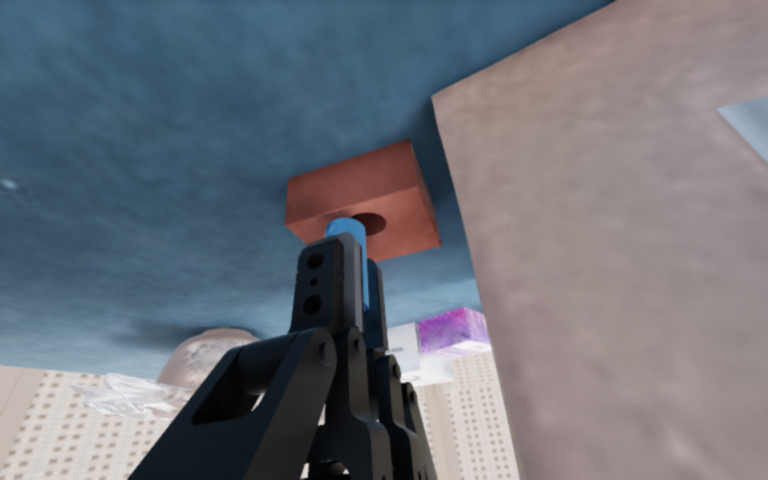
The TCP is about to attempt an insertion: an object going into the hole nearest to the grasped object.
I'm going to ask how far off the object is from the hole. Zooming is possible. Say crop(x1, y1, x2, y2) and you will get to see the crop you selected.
crop(270, 180, 400, 310)
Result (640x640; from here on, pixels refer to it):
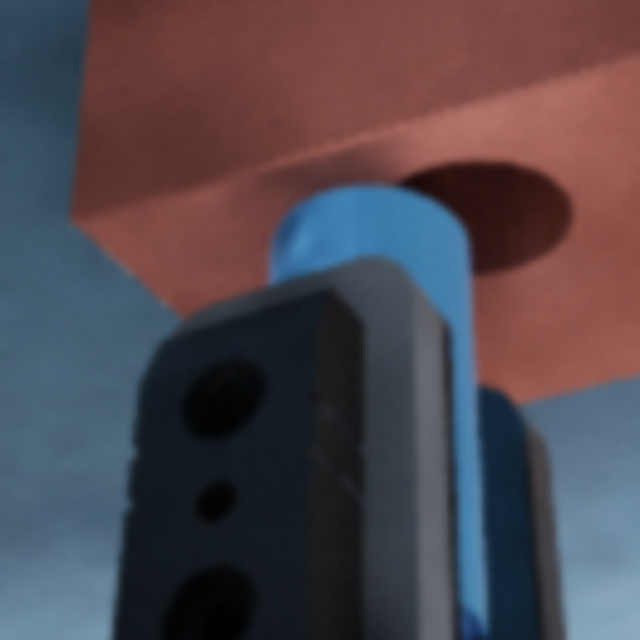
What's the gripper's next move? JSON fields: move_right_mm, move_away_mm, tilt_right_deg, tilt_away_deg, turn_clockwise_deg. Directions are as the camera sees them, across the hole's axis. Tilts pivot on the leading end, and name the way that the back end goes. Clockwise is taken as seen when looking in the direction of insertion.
{"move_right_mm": 9.2, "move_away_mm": 1.9, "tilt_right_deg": 1, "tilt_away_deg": 5, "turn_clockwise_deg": 0}
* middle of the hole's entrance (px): [472, 221]
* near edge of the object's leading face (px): [364, 182]
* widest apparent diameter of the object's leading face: 197 px
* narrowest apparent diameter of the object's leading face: 123 px
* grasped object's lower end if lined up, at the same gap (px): [474, 254]
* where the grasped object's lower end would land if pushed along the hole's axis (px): [369, 213]
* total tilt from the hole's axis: 5°
